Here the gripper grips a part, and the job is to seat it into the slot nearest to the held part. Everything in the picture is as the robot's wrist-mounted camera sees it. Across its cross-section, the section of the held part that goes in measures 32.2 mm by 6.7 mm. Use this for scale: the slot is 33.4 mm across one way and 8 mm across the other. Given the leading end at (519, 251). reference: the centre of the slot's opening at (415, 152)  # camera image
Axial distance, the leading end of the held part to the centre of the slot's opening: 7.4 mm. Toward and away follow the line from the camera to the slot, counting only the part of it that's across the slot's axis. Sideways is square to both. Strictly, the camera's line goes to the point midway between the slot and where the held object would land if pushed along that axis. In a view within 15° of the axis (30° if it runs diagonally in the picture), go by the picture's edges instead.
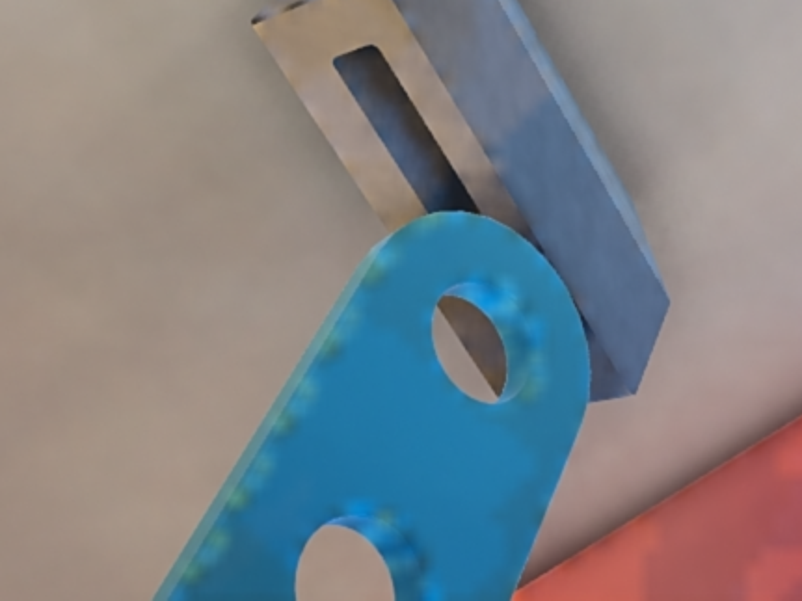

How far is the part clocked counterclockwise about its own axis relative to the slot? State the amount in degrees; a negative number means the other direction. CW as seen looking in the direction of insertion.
16

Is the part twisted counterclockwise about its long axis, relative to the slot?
Yes

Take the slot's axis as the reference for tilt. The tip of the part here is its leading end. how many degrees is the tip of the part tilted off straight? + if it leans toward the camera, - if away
+7°

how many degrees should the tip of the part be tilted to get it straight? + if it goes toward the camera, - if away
-7°
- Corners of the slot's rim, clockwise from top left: (329, 59), (375, 42), (498, 240), (452, 252)
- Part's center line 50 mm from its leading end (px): (356, 575)
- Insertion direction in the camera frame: [0.31, -0.55, 0.77]
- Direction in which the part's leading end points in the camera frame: [0.33, -0.64, 0.69]
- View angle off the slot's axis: 42 degrees
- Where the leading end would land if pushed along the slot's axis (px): (537, 218)
